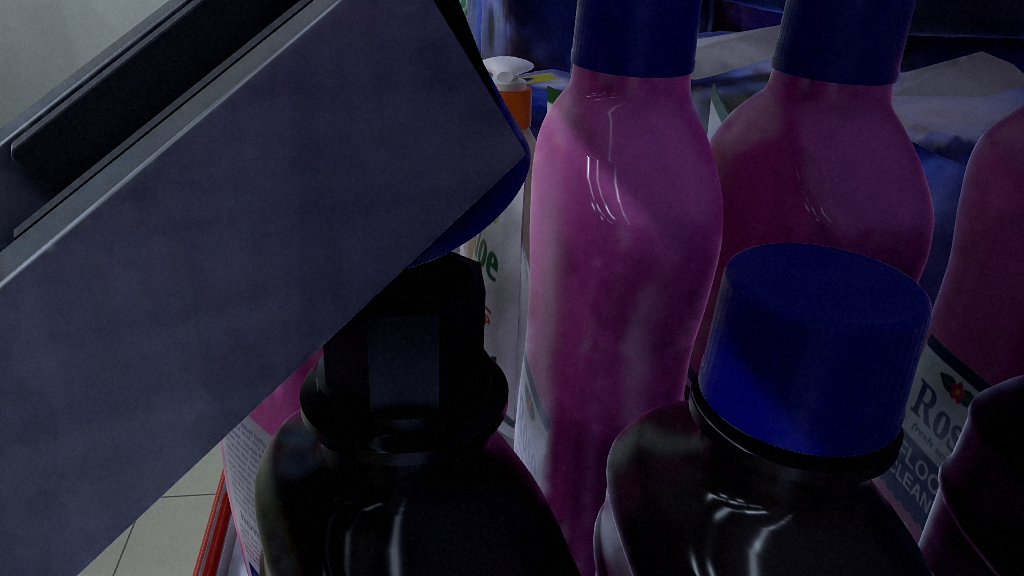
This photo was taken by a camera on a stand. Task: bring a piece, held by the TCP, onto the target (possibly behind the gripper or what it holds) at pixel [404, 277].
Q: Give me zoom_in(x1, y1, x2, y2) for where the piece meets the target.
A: zoom_in(290, 0, 710, 420)
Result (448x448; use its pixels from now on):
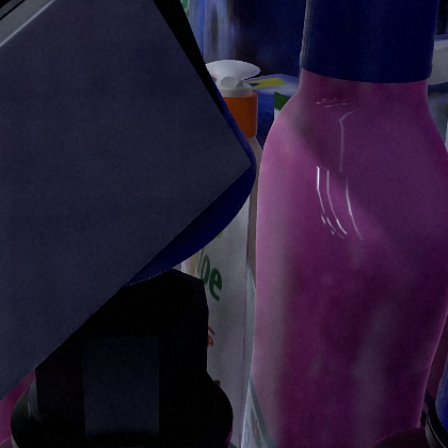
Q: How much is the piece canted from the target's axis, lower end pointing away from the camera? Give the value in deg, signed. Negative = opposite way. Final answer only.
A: 13
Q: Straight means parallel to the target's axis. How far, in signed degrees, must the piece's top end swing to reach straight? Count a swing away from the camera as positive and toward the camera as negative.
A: +13°
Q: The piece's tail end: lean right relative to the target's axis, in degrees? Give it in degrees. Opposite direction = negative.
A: -28
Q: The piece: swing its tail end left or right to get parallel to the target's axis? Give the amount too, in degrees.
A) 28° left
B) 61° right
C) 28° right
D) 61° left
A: C
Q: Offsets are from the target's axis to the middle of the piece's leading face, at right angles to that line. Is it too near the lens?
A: No
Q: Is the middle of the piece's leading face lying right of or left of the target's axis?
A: Right
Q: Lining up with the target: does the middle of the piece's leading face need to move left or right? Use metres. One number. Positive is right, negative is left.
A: -0.004
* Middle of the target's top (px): x=122, y=295
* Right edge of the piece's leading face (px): x=256, y=159
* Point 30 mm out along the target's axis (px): x=118, y=52
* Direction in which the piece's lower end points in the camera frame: [0.40, 0.67, 0.63]
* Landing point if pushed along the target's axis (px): x=150, y=290
